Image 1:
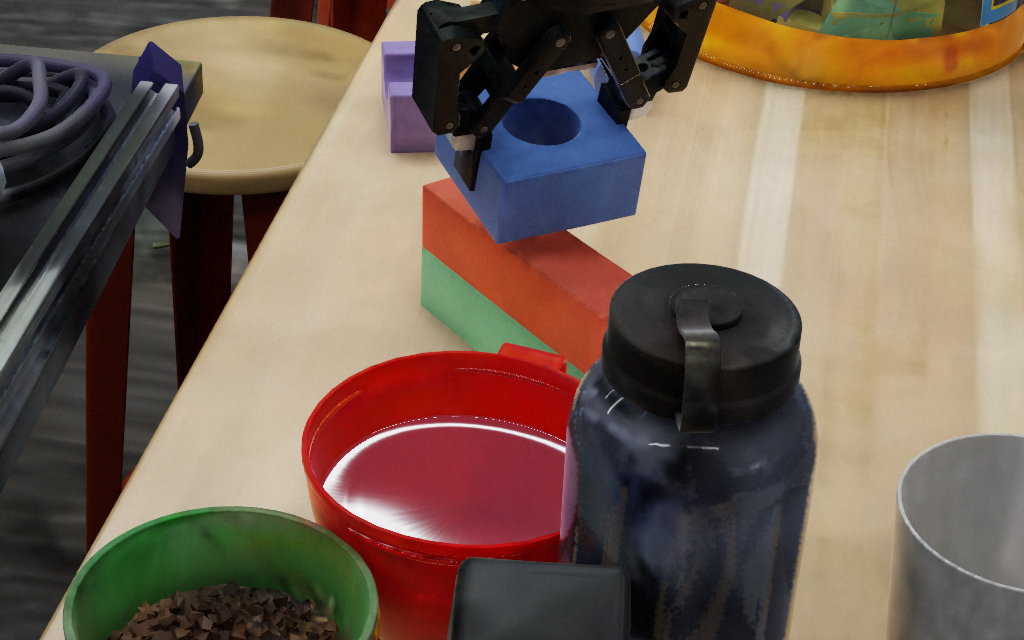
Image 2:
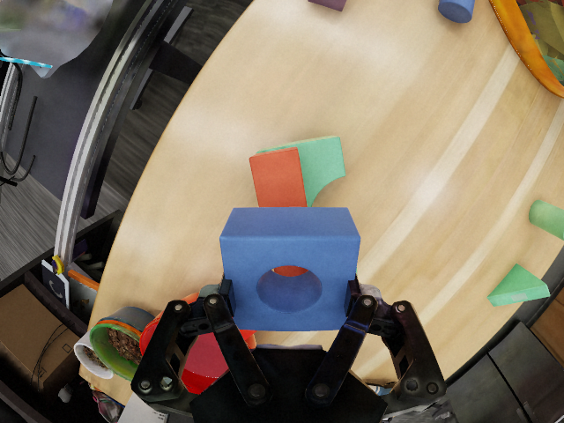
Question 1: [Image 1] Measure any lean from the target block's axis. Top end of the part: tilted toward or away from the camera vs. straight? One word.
toward
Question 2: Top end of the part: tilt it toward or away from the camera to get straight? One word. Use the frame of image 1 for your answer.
away
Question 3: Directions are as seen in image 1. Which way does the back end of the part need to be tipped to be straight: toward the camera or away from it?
The back end needs to be tipped away from the camera.
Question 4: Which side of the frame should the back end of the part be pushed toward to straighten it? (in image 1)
Left
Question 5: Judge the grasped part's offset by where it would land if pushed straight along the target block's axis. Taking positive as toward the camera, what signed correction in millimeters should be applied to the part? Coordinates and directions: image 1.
+5 mm
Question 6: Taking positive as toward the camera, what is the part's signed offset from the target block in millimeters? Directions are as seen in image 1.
-5 mm
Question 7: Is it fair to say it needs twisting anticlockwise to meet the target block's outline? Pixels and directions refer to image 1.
Yes
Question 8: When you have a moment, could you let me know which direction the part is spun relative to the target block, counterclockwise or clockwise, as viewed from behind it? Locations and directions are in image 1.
Clockwise
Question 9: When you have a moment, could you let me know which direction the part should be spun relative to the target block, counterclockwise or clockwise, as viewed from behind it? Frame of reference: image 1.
Counterclockwise
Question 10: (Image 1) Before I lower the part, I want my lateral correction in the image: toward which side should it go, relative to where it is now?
The right.
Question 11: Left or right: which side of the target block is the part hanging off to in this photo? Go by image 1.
left
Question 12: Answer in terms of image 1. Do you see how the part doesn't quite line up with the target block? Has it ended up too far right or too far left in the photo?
It's ended up too far left.
